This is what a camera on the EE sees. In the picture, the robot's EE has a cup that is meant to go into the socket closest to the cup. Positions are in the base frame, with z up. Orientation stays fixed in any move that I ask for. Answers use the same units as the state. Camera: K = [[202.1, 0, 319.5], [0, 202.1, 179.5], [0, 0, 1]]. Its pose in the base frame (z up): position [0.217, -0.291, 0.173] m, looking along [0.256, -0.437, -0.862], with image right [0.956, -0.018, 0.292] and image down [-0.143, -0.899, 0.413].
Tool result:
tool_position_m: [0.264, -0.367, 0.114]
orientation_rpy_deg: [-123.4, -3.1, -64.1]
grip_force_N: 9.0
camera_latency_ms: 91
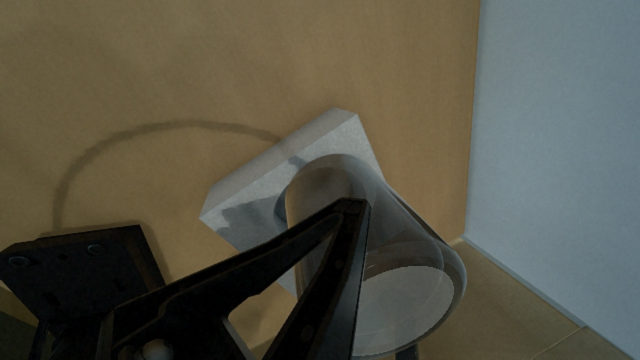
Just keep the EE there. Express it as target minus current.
[0.000, 0.000, 0.000]

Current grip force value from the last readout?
9.0 N
